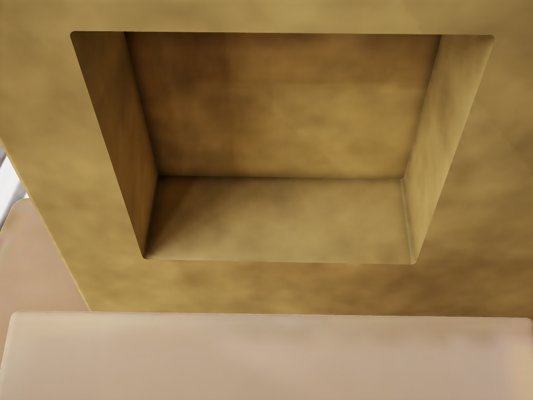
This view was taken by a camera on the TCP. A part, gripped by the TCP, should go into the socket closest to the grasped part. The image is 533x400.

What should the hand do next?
Tilt the part's rear end 12.4° toward the camera, pivoting on its leading end. Move the part 4 mm toward the camera. Then push it straight in.
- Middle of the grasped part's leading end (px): (271, 360)
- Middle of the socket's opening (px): (279, 172)
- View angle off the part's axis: 79.9°
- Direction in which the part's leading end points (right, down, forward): [0.02, -0.91, 0.42]
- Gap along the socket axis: 35 mm
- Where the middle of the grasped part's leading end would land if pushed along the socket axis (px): (276, 186)
